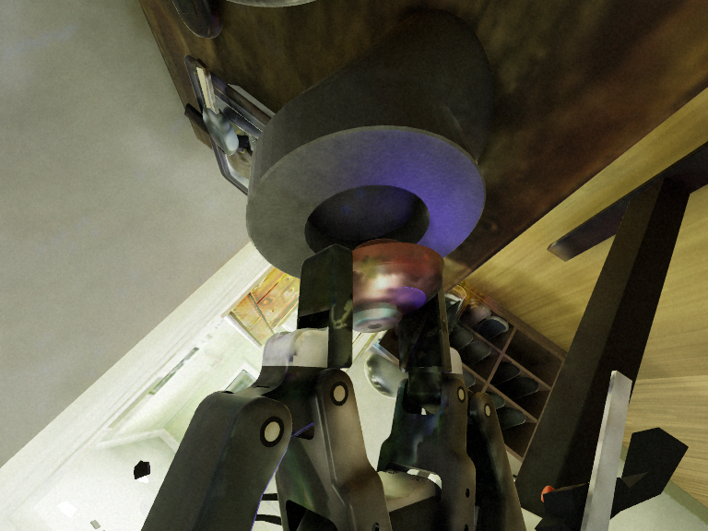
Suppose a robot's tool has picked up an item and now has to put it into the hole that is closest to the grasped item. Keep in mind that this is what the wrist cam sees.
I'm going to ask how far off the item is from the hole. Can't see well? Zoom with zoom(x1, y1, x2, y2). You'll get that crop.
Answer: zoom(260, 140, 510, 390)
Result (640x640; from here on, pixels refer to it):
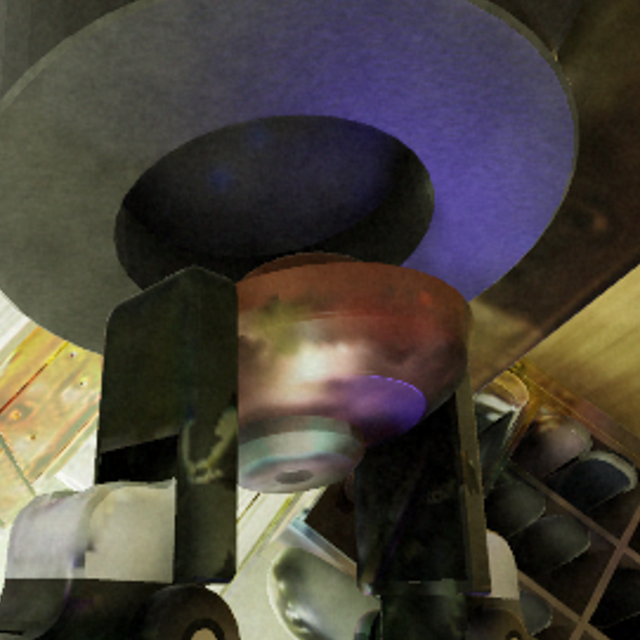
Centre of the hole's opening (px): (275, 234)
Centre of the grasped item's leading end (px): (304, 292)
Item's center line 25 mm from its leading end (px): (326, 438)
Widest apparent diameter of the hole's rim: 324 px
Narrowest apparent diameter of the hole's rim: 199 px
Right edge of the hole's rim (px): (434, 205)
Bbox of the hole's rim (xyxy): [114, 116, 434, 319]
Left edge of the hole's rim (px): (119, 263)
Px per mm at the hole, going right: 6.1
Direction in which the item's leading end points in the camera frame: [-0.09, -0.85, 0.52]
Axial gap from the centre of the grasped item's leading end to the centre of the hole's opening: 10.4 mm
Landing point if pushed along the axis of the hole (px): (294, 241)

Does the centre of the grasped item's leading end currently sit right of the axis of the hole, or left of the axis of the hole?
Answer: Right

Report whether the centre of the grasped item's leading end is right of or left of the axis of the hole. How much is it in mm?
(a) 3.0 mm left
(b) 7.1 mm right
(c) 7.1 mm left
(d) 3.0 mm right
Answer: d

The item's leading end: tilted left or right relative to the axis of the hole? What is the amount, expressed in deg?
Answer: Right, 1°

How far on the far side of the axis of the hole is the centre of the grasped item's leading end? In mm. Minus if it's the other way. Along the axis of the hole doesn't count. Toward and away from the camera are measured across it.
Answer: 2.8

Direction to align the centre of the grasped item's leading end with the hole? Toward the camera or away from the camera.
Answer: Toward
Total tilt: 1°
